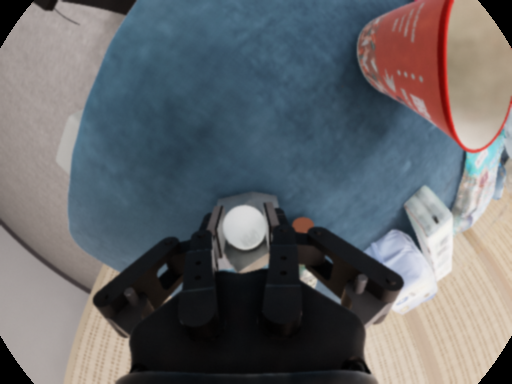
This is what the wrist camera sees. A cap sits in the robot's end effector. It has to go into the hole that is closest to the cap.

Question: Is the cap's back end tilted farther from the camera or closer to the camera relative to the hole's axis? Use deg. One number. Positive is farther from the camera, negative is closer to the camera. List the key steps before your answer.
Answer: Leading end at (245,229)
10 mm back along its center line: (244,227)
If it were straight, that would be at (243,222)
The difference has a component of 4.6 px closer to the camera
At about 1.16 px/mm, that's 4.6 / 1.16 = 4.0 mm
Its back end leans asin(4.0 / 10) = 24° that way, so its leading end points farther from the camera
Final answer: -24
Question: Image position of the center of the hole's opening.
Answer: (246,234)
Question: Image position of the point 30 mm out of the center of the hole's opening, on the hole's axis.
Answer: (240,212)
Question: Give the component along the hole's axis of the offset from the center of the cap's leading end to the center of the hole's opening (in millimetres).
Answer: 7.4
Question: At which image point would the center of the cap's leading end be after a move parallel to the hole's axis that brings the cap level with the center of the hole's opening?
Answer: (246,234)
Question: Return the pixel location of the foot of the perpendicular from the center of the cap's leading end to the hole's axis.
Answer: (245,229)
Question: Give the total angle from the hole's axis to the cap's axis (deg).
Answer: 24
